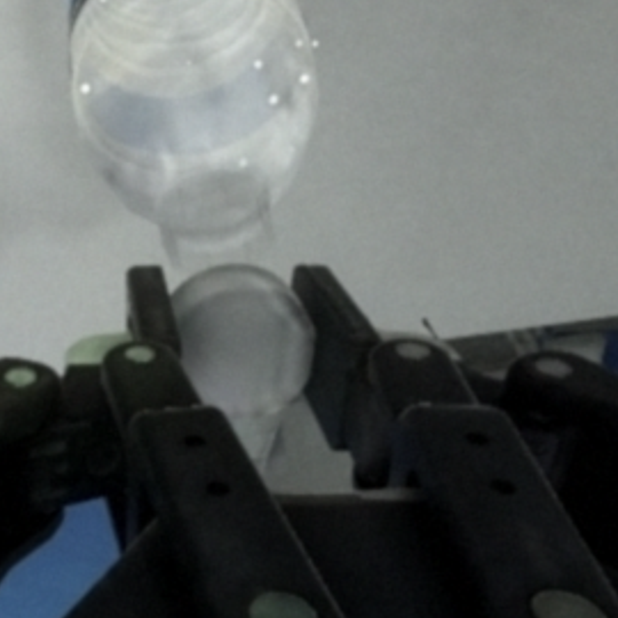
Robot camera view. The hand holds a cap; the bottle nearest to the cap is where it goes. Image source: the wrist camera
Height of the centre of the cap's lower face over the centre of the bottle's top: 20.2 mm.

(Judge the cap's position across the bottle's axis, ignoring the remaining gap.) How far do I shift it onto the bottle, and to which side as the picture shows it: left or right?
1 mm to the right
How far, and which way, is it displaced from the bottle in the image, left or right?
1 mm left
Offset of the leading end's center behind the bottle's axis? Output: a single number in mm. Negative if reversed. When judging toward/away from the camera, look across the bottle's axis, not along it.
+4
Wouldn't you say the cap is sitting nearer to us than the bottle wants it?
No
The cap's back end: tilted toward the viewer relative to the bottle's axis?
yes
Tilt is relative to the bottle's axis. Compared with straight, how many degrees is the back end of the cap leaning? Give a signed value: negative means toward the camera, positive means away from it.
-24°
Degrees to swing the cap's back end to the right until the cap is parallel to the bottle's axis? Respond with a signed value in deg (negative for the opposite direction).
-6
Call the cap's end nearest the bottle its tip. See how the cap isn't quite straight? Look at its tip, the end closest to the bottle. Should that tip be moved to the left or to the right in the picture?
Right
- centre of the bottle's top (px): (218, 241)
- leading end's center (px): (228, 329)
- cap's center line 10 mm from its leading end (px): (238, 353)
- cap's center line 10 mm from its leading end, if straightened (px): (235, 369)
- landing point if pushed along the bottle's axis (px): (216, 256)
